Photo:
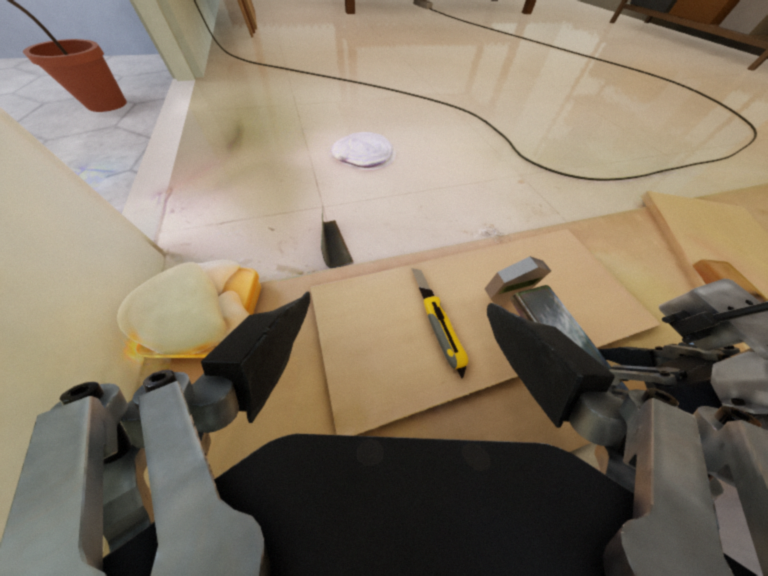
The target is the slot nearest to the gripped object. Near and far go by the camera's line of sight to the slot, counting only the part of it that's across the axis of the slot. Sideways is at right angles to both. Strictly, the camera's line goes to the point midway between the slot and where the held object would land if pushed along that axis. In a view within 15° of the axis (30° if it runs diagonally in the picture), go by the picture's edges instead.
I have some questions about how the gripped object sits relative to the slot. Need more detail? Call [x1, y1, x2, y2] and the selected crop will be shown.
[490, 240, 590, 340]
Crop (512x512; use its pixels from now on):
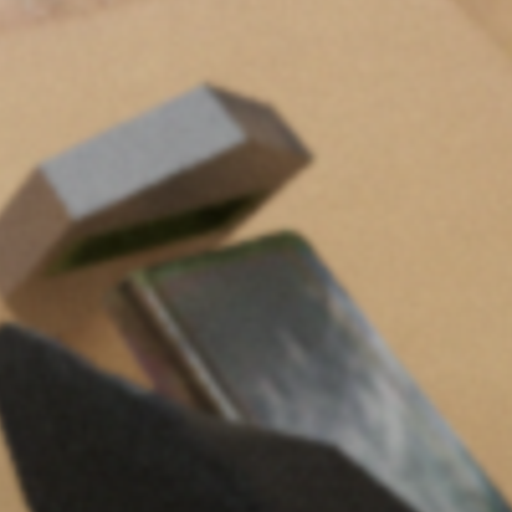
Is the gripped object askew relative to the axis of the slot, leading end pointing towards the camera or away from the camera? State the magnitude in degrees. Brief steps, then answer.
If it were straight, the gripped object would be seen about 75° from end-on
It's seen about 76° from end-on
Its tail end leans 76 - 75 = 1° away from the camera, so its leading end points towards the camera
Answer: Towards, 1°
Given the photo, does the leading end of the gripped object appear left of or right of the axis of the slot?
Right
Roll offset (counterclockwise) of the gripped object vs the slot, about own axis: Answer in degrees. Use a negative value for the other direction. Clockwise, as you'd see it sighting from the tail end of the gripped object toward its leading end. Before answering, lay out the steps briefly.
Across its leading end, its midline runs from (114, 285) to (274, 240)
Matched to the slot, that would run from (113, 285) to (275, 240)
So it's rolled about 1° clockwise
Answer: -1
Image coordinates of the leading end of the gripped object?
(195, 262)
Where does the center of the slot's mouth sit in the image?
(154, 234)
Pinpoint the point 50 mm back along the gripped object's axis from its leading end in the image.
(303, 415)
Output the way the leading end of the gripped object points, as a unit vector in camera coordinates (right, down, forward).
[-0.30, -0.83, 0.48]
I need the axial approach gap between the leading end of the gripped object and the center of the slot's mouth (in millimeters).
14.5 mm
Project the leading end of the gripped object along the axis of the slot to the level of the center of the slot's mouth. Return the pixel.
(166, 222)
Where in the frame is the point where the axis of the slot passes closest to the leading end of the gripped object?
(183, 274)
